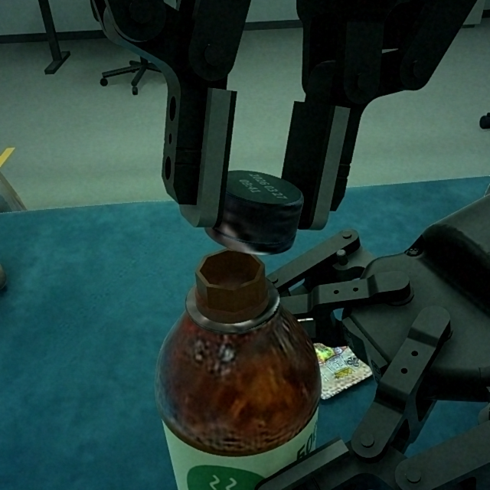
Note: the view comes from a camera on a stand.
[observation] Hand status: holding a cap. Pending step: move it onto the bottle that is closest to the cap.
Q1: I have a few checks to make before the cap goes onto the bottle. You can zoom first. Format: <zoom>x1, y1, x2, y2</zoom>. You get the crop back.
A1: <zoom>160, 150, 330, 320</zoom>
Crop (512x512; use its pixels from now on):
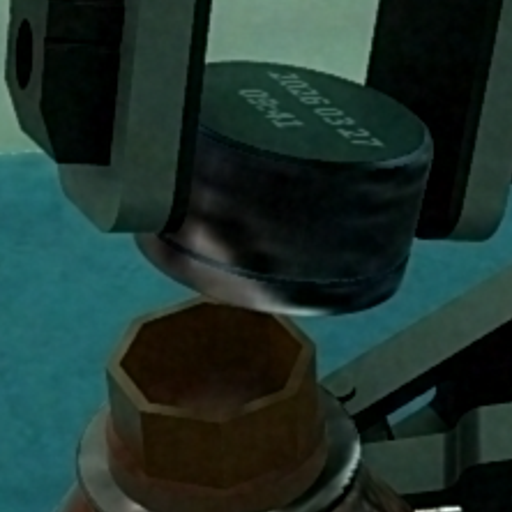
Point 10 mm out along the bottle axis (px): (205, 279)
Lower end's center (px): (268, 248)
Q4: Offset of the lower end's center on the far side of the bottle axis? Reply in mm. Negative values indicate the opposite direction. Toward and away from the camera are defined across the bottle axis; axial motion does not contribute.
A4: -2.0
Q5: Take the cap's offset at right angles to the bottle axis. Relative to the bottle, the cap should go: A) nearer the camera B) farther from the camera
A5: B
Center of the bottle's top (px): (210, 354)
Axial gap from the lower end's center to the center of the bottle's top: 14.9 mm
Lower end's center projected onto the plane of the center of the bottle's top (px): (272, 362)
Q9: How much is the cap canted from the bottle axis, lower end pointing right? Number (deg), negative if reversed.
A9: -12
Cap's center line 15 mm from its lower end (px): (295, 113)
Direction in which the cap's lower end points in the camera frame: [-0.18, 0.88, 0.45]
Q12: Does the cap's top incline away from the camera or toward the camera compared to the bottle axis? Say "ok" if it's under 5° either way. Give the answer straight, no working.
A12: Away
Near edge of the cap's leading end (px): (278, 315)
